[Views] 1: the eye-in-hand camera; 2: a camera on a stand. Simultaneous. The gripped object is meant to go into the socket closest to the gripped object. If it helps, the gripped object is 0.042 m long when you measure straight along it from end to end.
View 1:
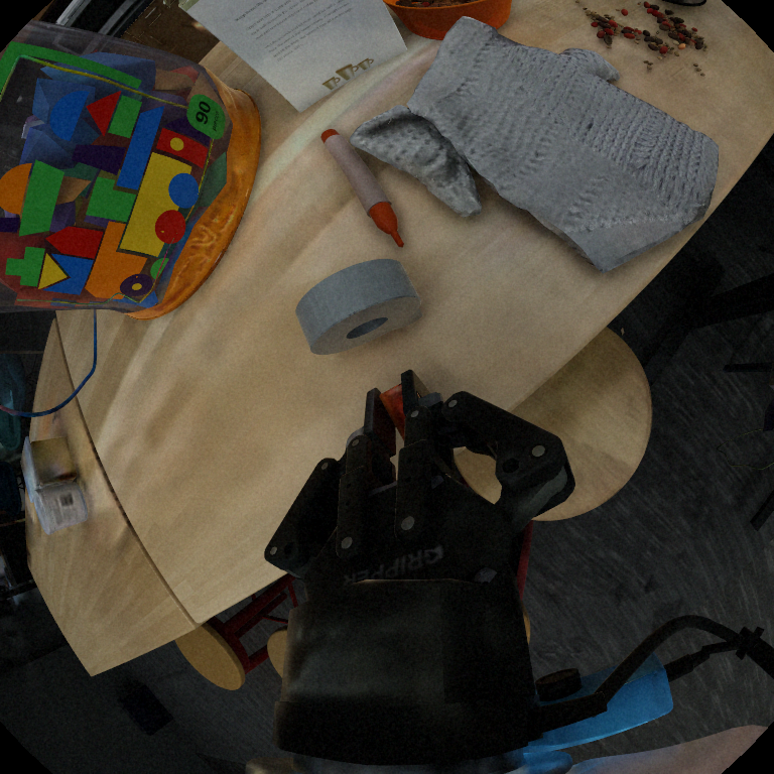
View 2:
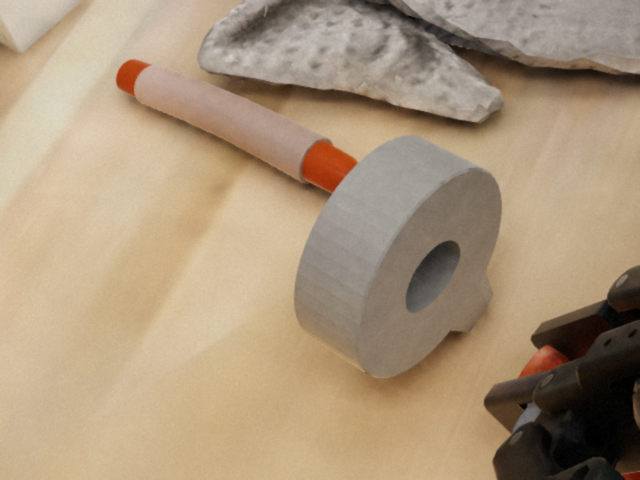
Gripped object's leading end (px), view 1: [394, 386]
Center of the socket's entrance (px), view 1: [367, 327]
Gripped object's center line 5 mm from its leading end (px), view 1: [398, 394]
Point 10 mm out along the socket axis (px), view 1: [374, 344]
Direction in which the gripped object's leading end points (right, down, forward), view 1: [-0.47, -0.88, -0.03]
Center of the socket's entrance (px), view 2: [433, 276]
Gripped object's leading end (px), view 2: [528, 372]
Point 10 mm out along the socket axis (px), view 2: [463, 293]
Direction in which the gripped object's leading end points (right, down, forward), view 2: [-0.77, -0.50, 0.39]
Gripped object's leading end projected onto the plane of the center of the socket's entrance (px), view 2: [429, 313]
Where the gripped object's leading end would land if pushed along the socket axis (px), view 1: [369, 333]
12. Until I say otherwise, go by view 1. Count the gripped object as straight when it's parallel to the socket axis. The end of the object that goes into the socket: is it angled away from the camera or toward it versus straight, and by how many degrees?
Toward the camera, 7°
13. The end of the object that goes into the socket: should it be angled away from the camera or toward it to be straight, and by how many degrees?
Away from the camera, 7°
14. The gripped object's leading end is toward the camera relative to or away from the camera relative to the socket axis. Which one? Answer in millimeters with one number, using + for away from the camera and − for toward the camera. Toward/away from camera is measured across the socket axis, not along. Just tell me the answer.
14.1
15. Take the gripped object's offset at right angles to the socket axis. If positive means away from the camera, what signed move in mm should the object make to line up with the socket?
-14.1 mm
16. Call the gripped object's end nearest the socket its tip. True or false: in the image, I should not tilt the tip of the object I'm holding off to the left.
True
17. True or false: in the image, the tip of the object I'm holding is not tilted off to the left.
False
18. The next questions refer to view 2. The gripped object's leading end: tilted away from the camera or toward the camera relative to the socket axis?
Toward
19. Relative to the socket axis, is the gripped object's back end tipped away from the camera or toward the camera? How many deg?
Away, 7°
